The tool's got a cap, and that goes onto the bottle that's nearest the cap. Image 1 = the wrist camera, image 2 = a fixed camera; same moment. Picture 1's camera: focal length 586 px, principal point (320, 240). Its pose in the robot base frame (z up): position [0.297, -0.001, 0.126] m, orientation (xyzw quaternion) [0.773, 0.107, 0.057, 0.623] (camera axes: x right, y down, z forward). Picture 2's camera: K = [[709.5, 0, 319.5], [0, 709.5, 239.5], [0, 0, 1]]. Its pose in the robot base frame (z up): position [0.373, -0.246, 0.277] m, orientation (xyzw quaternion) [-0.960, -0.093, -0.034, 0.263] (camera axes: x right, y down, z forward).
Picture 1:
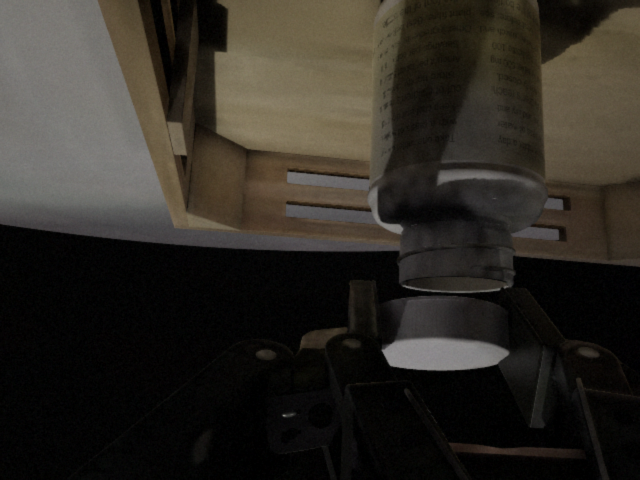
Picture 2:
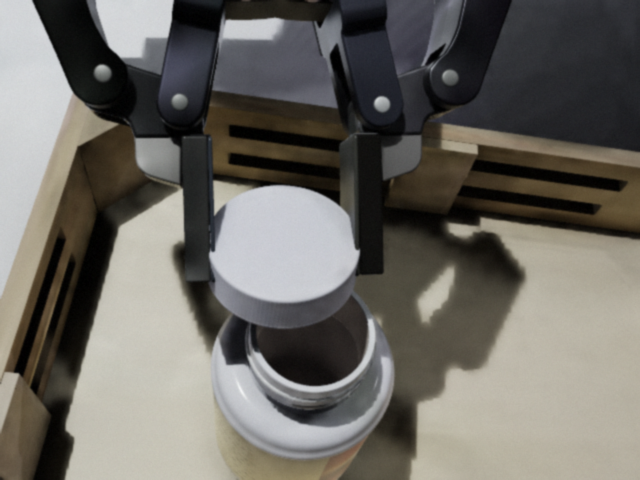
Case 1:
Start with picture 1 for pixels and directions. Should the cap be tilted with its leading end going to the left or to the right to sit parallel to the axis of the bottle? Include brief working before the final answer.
Leading end at (435, 317)
10 mm back along its center line: (436, 351)
If it were straight, that would be at (435, 352)
The difference has a component of 1.2 px to the right
At about 3.64 px/mm, that's 1.2 / 3.64 = 0.3 mm
Its back end leans asin(0.3 / 10) = 2° that way, so its leading end points to the left
Answer: right

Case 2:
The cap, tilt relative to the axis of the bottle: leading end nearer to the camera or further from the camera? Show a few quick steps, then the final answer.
If it were straight, the cap would be seen about 85° from end-on
It's seen about 74° from end-on
Its back end leans 85 - 74 = 11° nearer to the camera, so its leading end points further from the camera
Answer: further

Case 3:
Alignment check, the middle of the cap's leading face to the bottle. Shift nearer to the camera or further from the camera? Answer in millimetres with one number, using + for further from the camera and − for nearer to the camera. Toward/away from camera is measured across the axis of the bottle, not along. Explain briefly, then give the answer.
Picture 1: leading end at (435, 317), bottle at (455, 285)
Picture 2: leading end at (281, 266), bottle at (313, 330)
Let g be the gap along the axis, d the offset away from picture 1's camera, and s the offset to the right in picture 1
s ≈ -5.7 mm
In picture 1 it looks 9.2 mm out along the axis: 0.99 g + 0.15 d = 9.2
In picture 2 it looks 14.2 mm out along the axis: 0.4 g - 0.79 d + 0.46 s = 14.2
Solving: g = 11.6 mm, d = -15.4 mm
Answer: +15.4
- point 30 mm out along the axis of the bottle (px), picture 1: (455, 383)
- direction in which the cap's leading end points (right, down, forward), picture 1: [0.05, -0.92, 0.39]
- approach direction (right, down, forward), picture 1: [0.05, -0.98, 0.22]
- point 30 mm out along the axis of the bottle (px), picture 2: (326, 281)
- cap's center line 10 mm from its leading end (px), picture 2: (284, 242)
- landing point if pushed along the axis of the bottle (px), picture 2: (279, 286)
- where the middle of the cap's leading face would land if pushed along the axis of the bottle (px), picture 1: (435, 277)

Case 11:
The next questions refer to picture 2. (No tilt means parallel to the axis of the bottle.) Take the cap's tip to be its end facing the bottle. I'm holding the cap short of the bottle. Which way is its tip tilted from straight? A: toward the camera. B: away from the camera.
A

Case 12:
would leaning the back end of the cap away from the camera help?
no
